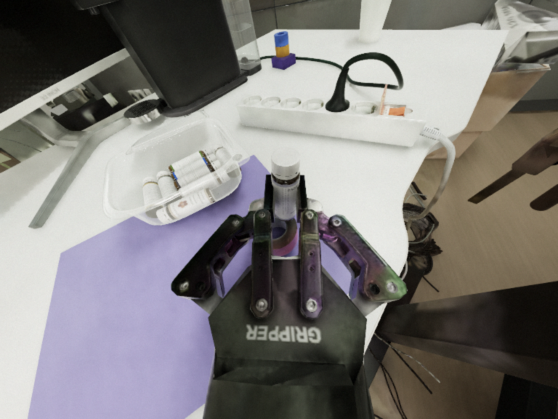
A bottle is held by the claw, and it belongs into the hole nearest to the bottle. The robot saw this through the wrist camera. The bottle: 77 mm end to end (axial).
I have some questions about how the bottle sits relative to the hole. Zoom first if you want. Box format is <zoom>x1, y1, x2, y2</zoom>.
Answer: <zoom>220, 130, 350, 260</zoom>
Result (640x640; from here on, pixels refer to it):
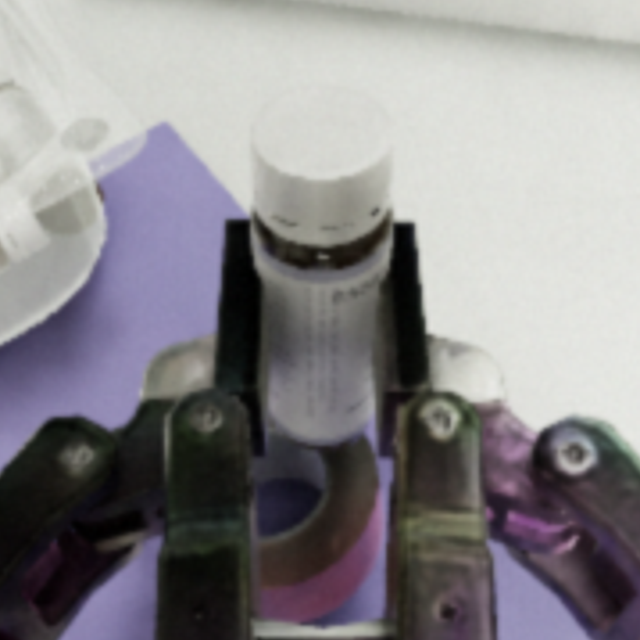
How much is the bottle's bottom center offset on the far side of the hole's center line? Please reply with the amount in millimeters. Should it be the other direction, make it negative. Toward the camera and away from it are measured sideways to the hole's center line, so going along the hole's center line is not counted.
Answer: 6.8
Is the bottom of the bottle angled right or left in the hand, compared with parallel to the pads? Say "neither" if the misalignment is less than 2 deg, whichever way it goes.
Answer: neither
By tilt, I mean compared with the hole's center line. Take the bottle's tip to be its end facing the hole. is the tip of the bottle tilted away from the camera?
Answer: yes
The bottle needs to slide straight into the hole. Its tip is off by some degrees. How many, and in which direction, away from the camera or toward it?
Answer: 2 degrees, away from the camera.
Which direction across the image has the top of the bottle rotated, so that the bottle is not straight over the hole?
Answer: Right
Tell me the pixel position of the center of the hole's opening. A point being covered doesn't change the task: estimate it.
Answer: (268, 481)
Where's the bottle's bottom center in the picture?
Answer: (321, 408)
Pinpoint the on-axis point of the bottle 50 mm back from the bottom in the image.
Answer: (321, 254)
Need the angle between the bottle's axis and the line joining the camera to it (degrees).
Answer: 32 deg
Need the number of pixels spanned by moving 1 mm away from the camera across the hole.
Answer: 3.8
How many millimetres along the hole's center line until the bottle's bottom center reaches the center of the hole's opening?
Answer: 13.5 mm
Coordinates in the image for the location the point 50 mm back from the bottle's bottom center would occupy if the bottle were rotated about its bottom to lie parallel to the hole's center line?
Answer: (288, 255)
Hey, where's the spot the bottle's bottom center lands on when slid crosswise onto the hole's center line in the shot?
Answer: (258, 453)
